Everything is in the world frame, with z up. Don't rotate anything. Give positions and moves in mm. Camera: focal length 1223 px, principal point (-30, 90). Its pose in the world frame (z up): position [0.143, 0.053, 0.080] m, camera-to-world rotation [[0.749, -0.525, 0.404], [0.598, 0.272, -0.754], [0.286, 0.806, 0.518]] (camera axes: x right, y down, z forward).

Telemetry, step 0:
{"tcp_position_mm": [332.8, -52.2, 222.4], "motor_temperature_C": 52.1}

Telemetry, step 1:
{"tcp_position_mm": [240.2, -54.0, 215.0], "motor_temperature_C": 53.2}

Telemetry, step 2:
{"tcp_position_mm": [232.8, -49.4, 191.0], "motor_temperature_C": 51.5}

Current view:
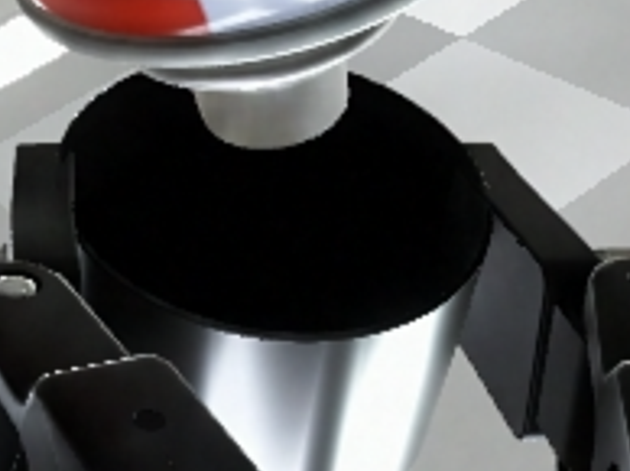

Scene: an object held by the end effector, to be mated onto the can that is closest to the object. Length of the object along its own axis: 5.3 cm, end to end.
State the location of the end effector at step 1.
[240.2, -54.0, 215.0]
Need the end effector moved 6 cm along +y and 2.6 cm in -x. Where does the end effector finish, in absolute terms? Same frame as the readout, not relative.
[206.8, 10.6, 191.0]
